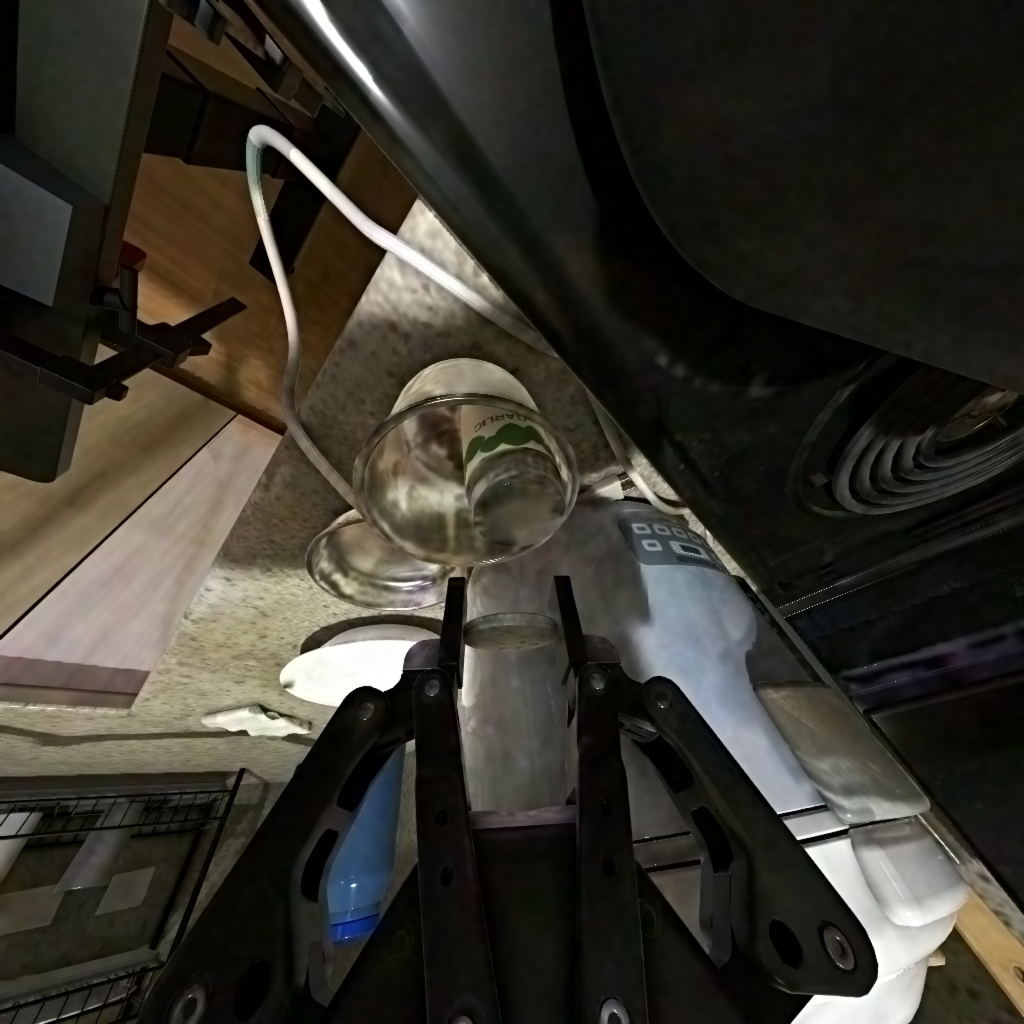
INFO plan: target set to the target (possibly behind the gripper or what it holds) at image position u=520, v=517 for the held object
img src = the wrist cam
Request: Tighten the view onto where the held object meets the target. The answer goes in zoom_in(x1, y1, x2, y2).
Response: zoom_in(370, 430, 690, 750)
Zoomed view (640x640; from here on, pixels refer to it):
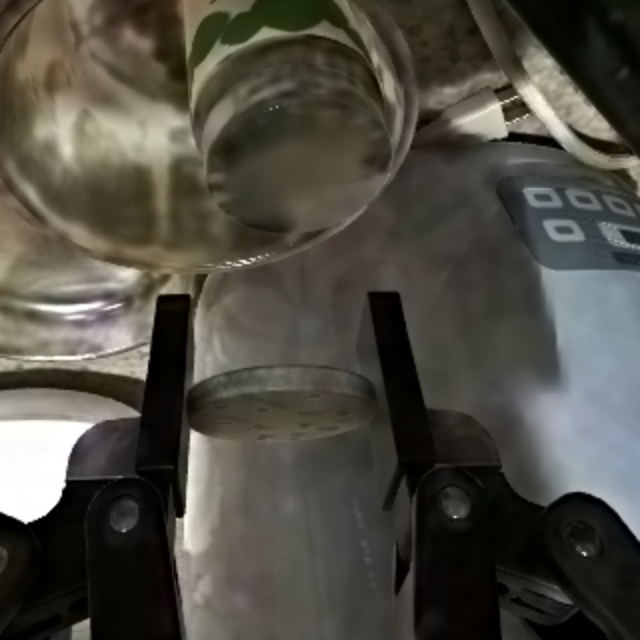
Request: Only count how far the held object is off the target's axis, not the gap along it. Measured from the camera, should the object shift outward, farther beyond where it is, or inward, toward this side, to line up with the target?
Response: Inward
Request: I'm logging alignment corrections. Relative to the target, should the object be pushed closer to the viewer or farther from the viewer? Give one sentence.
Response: It should be pushed closer to the viewer.
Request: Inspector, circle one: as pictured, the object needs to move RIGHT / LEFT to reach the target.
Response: Right
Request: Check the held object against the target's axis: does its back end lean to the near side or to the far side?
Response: Far side
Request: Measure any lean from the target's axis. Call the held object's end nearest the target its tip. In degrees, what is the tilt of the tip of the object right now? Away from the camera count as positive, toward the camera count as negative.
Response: -9°
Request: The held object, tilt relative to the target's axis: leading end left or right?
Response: Right
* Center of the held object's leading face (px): [280, 394]
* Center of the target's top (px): [300, 175]
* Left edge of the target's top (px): [206, 191]
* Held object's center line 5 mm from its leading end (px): [281, 419]
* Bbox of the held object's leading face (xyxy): [184, 362, 374, 419]
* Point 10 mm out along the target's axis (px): [307, 210]
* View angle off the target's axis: 46°
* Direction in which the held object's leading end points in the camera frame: [-0.05, -0.80, 0.59]
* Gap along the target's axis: 34.5 mm
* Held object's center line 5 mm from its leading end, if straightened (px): [283, 418]
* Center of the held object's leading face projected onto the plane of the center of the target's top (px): [262, 259]
